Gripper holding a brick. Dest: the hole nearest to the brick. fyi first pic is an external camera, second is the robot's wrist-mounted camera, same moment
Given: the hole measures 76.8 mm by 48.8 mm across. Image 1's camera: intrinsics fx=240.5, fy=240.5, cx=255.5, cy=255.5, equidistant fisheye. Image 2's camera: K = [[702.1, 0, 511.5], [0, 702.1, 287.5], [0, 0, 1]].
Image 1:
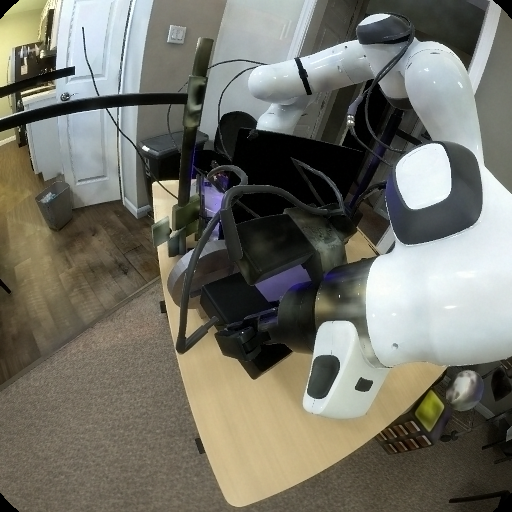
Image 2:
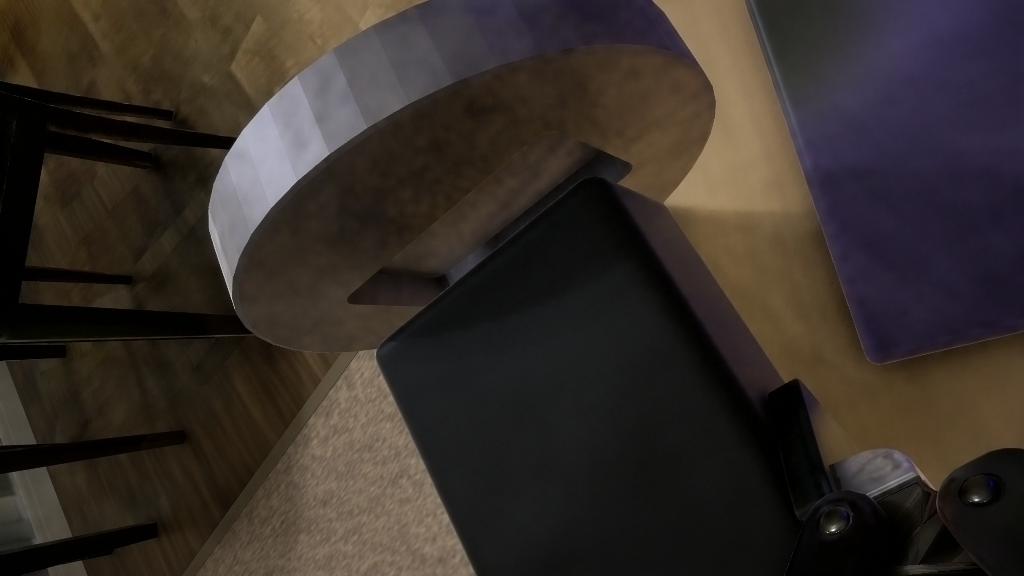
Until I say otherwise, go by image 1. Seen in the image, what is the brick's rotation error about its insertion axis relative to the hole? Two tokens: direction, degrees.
clockwise 3

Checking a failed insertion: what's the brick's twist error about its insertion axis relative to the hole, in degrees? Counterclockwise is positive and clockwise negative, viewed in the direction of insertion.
-3°

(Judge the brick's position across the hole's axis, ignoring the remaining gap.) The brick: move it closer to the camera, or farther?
Farther

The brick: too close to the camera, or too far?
Too close

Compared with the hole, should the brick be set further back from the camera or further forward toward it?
Further back

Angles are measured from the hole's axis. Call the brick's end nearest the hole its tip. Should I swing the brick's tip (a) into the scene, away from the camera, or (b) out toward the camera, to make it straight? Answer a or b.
a

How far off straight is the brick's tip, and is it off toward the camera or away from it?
3°, toward the camera

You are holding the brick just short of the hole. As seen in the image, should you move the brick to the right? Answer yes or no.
No
